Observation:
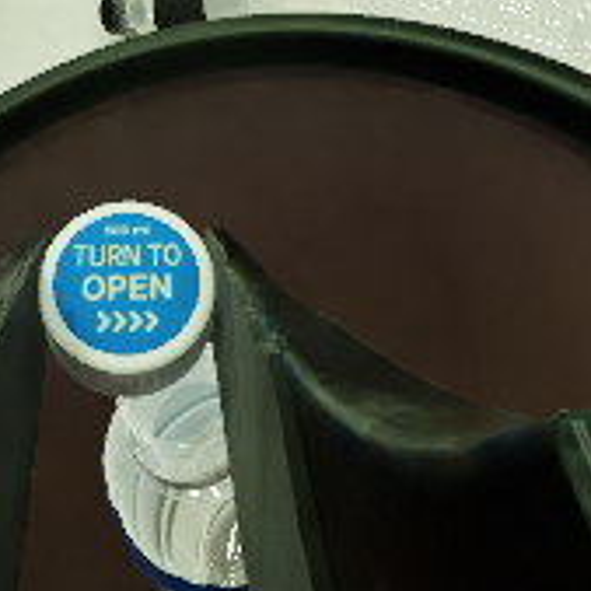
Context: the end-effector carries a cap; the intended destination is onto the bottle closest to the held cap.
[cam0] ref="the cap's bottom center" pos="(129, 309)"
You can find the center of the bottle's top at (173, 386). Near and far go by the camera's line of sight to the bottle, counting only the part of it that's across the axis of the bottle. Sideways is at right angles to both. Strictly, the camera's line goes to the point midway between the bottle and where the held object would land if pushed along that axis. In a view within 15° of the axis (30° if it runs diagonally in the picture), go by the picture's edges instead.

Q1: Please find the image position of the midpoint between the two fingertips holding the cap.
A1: (127, 224)
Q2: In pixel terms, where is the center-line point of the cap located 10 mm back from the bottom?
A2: (127, 290)
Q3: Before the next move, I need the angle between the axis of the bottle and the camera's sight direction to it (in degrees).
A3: 25
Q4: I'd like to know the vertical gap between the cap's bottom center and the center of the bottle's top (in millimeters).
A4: 32.7
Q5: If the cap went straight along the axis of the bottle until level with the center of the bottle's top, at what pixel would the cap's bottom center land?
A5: (170, 379)
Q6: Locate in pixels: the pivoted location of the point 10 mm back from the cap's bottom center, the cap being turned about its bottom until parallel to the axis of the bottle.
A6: (113, 282)
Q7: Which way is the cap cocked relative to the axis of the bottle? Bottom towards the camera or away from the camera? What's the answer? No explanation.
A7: away
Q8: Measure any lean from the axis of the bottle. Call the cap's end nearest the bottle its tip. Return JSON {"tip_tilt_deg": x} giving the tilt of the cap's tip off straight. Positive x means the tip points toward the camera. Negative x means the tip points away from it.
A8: {"tip_tilt_deg": -15}
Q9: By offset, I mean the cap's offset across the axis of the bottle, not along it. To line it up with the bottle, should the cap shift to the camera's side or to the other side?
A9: the camera's side
